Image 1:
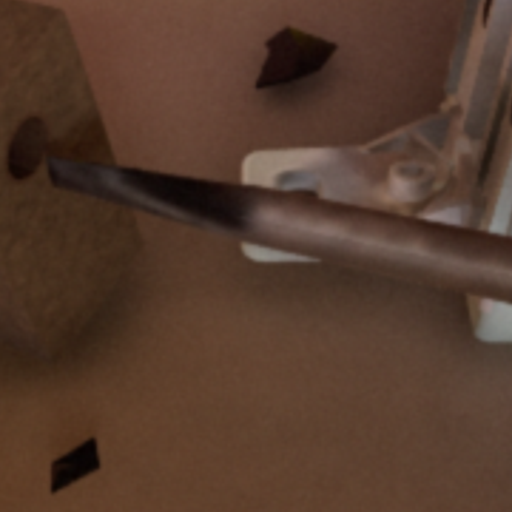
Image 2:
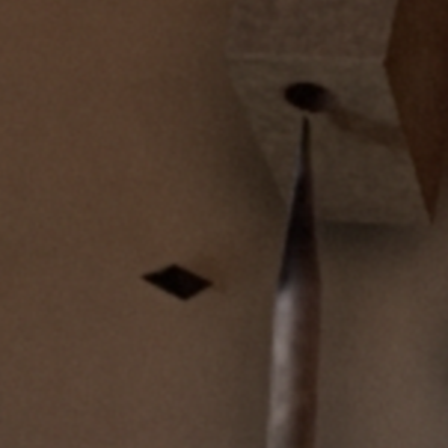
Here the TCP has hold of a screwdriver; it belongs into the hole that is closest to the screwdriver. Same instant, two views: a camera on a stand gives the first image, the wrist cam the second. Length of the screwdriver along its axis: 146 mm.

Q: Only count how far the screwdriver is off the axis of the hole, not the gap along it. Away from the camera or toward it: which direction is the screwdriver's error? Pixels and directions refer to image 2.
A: Away from the camera.
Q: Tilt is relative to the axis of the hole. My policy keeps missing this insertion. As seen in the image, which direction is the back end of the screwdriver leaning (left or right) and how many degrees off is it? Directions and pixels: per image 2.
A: Right, 9 degrees
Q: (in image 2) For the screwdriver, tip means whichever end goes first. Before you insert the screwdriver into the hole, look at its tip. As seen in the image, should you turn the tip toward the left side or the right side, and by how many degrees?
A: The right side, 9 degrees
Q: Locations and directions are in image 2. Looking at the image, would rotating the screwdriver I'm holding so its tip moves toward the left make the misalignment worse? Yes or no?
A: Yes
